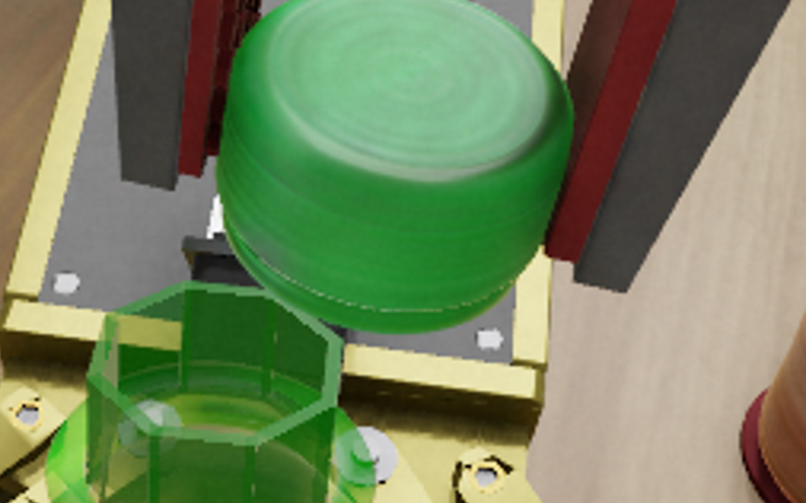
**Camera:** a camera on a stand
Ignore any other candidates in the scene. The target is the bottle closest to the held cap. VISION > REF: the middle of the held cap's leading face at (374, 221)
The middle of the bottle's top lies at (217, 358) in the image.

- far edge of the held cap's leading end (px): (380, 122)
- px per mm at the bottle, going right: 10.8
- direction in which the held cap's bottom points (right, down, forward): [-0.14, 0.68, 0.72]
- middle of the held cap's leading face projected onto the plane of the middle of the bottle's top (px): (360, 333)
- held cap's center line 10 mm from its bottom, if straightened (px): (385, 126)

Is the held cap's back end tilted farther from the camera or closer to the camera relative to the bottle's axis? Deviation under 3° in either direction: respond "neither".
closer

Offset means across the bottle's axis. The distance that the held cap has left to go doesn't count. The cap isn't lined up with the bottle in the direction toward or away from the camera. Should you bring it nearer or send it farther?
Nearer

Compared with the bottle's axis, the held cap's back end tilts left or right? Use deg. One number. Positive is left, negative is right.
-4

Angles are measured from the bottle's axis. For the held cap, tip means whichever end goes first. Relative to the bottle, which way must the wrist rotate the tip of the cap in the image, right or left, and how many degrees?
Right, 4 degrees
